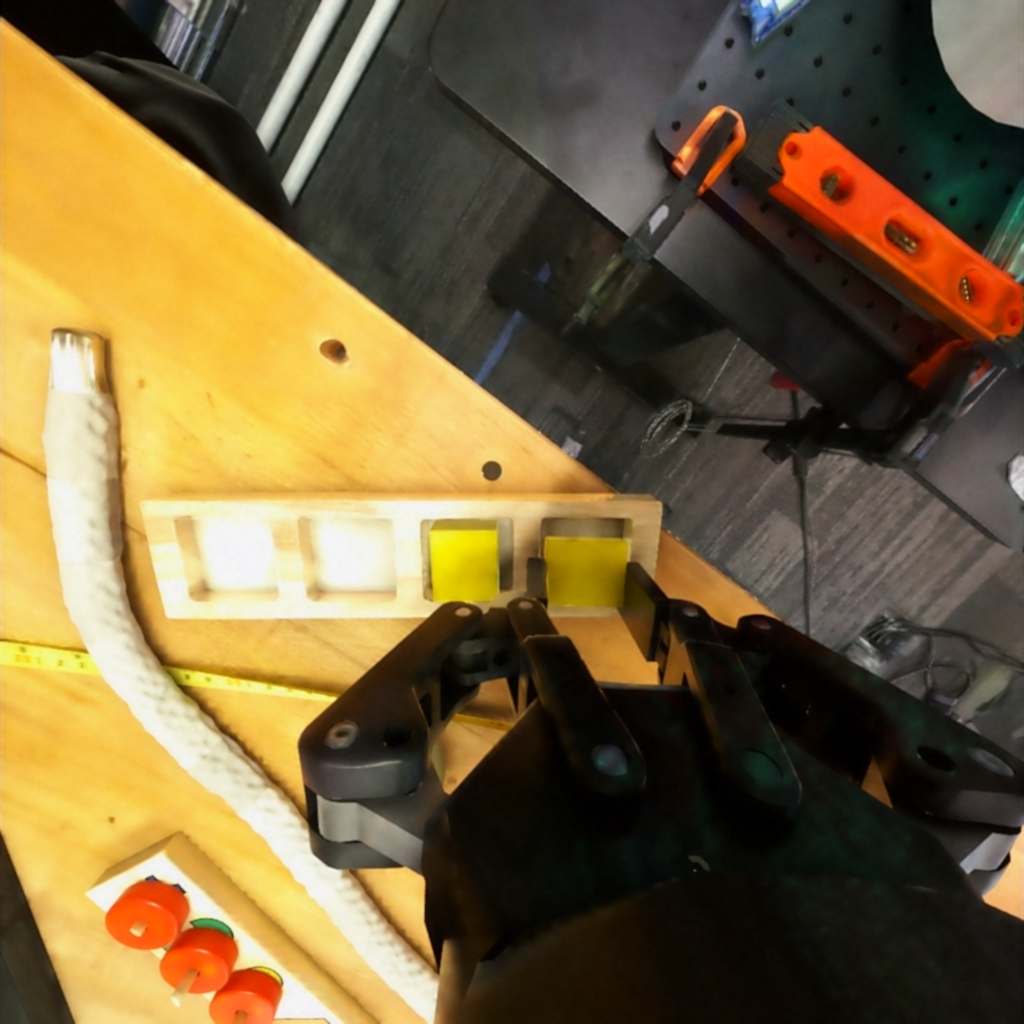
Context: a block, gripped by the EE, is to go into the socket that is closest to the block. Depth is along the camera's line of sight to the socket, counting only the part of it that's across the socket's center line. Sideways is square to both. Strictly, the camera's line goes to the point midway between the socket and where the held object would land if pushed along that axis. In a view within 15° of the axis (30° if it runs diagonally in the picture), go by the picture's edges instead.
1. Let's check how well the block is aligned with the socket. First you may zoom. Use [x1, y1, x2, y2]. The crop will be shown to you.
[500, 470, 690, 660]
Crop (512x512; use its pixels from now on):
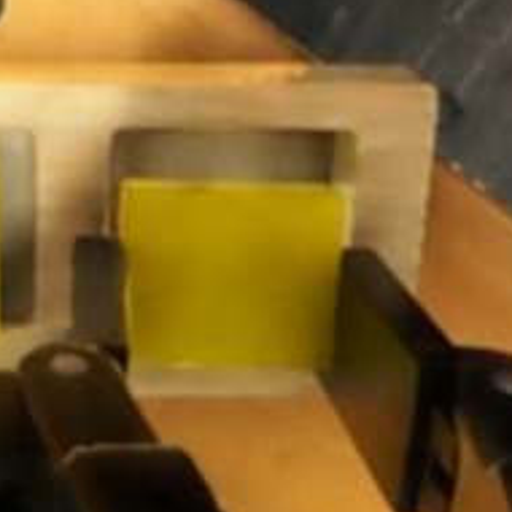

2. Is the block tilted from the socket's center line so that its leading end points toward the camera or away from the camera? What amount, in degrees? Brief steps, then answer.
Leading end at (218, 264)
10 mm back along its center line: (230, 279)
If it were straight, that would be at (231, 290)
The difference has a component of 10.2 px toward the camera
At about 6.32 px/mm, that's 10.2 / 6.32 = 1.6 mm
Its back end leans asin(1.6 / 10) = 9° that way, so its leading end points away from the camera
=> 9° away
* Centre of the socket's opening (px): (228, 243)
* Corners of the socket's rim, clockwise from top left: (108, 126), (360, 128), (340, 353), (101, 353)
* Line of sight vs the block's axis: 16°
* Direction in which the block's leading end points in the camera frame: [0.00, -0.08, 1.00]
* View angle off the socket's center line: 24°
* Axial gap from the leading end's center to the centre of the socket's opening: 5.9 mm
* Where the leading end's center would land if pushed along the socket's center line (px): (211, 250)
